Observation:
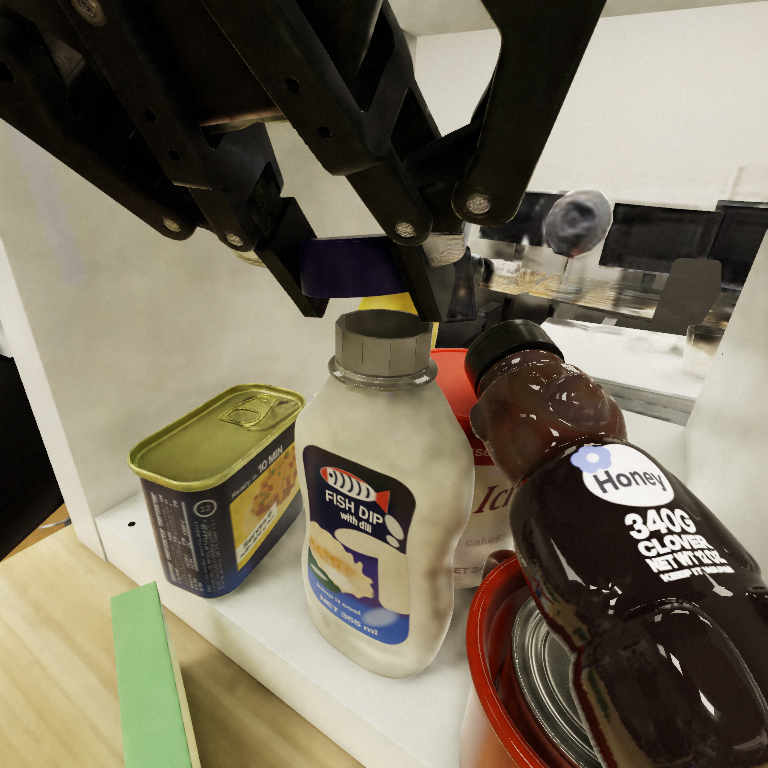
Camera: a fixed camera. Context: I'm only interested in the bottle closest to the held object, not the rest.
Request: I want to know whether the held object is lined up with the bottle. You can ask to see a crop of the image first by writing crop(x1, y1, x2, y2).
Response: crop(190, 140, 460, 410)
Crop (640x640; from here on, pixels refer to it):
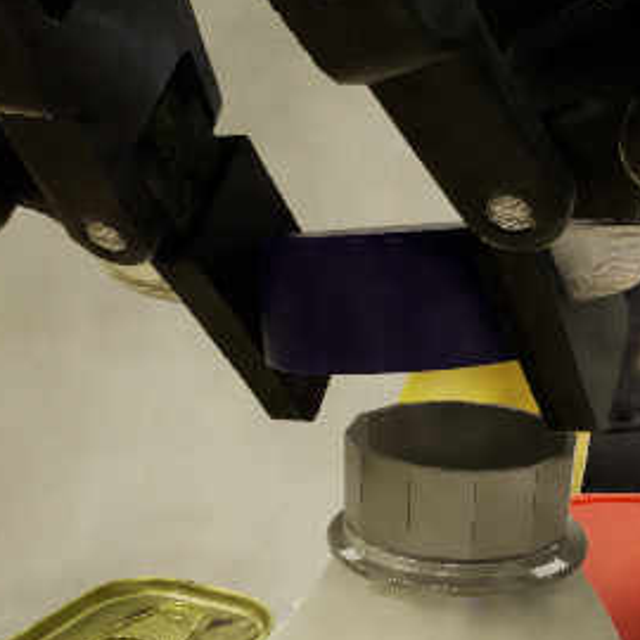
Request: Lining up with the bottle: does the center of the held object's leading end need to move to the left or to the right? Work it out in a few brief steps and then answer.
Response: Leading end at [413, 354], bottle at [462, 432]
Gap along the axis ≈ 12.9 mm
Pushed straight on, it lands at [410, 441]
Its miss has a component of 51.8 px to the left
Scale that way ≈ 6.73 px/mm
Offset = 51.8 / 6.73 = 7.7 mm
=> Right
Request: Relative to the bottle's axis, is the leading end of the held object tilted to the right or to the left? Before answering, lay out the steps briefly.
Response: Leading end at [413, 354]
10 mm back along its center line: [408, 280]
If it were straight, that would be at [415, 281]
The difference has a component of 7.4 px to the left
At about 7.31 px/mm, that's 7.4 / 7.31 = 1.0 mm
Its upper end leans asin(1.0 / 10) = 6° that way, so its leading end points to the right
=> Right
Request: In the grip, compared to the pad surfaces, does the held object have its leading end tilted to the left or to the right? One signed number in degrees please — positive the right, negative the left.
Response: 0
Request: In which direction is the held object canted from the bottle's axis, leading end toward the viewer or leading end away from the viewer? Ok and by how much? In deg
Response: 6° toward
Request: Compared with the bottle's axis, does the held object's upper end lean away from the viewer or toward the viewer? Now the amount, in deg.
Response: 6° away
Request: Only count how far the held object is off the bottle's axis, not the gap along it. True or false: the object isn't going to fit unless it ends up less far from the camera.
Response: False
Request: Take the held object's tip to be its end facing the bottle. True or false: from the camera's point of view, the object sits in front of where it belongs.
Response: True
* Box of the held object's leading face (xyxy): [266, 334, 558, 378]
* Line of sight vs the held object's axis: 82°
